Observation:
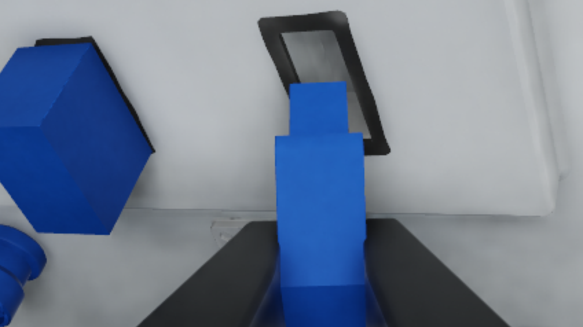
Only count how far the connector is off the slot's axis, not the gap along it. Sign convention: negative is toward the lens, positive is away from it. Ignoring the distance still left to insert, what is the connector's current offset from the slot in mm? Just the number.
2

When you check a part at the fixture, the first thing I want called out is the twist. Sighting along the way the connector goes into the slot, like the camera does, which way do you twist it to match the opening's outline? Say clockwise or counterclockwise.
counterclockwise

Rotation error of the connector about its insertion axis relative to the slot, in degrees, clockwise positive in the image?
+15

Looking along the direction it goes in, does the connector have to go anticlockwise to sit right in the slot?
Yes

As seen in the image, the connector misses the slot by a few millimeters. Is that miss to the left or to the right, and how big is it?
To the right, 1 mm

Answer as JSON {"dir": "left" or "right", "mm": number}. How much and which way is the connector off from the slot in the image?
{"dir": "right", "mm": 1}

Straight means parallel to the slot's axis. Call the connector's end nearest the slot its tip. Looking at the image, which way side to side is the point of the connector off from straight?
Left

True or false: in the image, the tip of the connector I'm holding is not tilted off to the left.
False
